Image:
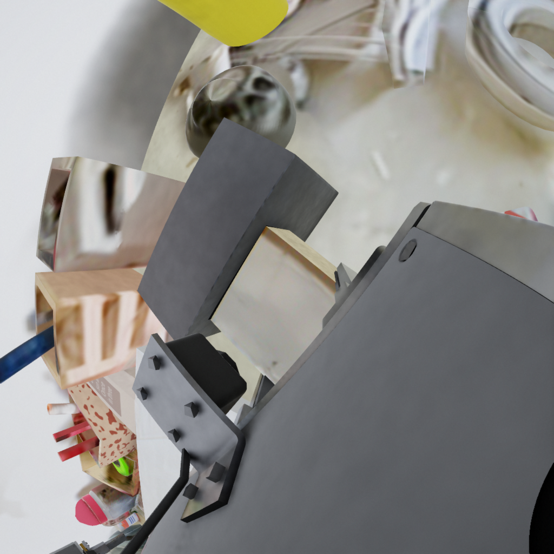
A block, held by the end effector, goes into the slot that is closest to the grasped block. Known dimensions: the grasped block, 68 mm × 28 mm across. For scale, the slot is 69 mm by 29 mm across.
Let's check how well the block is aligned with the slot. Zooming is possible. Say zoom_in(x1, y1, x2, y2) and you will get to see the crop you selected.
zoom_in(170, 160, 390, 380)
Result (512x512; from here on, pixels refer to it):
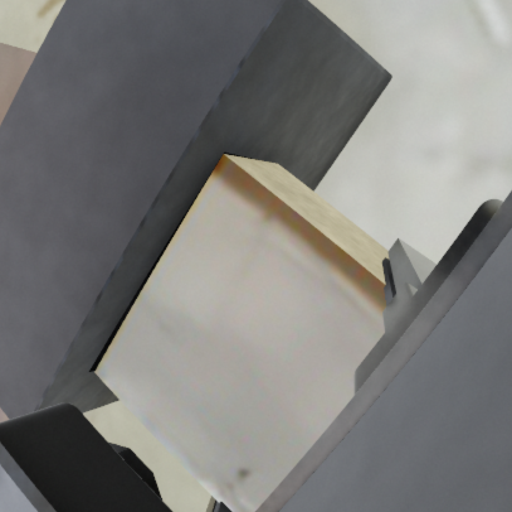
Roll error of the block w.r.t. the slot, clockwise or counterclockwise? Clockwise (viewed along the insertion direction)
Counterclockwise
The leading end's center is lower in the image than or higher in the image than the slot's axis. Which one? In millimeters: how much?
0 mm
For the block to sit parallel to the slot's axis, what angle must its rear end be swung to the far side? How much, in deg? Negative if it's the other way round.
1
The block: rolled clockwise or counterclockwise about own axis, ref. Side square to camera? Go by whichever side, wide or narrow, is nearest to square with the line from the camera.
Counterclockwise
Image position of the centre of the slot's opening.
[181, 268]
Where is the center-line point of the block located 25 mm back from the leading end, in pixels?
[252, 331]
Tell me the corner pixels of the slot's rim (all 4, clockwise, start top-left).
[224, 152], [277, 164], [151, 354], [88, 372]
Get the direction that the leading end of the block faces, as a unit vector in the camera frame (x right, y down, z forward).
[-0.71, -0.62, 0.33]
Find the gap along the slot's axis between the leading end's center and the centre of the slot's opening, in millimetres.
1
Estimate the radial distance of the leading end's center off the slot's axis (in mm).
1
